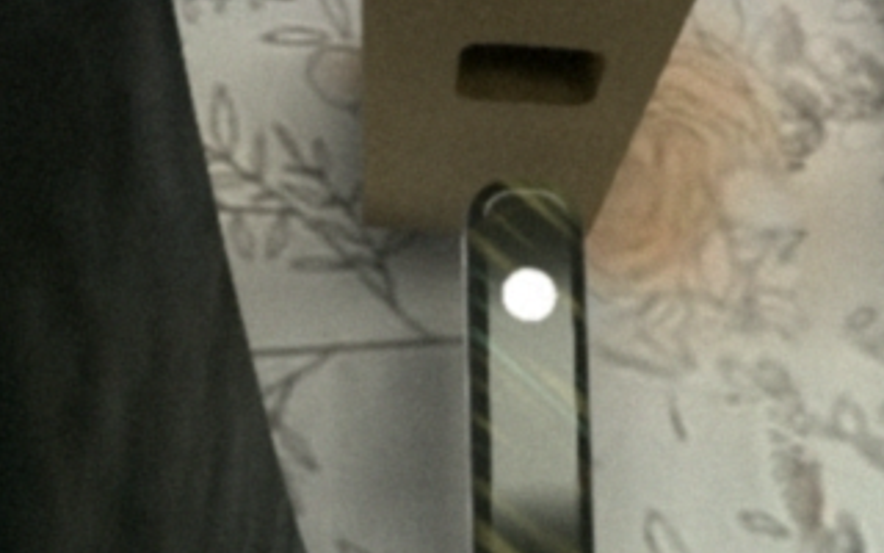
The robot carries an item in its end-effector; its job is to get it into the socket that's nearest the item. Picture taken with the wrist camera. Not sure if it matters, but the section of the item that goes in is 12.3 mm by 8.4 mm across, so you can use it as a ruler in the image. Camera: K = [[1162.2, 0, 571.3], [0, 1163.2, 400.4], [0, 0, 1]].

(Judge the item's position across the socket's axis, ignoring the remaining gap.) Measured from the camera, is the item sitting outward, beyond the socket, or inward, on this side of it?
Outward
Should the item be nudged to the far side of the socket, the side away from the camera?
No
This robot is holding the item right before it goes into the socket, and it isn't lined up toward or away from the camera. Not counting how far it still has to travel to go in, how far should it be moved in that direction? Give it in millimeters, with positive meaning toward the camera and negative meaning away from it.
+7.2 mm
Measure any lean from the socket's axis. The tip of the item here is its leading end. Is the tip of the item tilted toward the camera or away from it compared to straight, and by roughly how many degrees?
Toward the camera, 4°
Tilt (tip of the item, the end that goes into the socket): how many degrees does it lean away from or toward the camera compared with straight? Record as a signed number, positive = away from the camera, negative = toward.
-4°
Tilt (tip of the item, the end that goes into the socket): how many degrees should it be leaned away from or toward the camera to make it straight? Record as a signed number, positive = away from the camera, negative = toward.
4°
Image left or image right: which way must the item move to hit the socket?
Image right
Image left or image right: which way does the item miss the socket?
Image left
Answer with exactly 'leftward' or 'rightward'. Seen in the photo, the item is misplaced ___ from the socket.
leftward
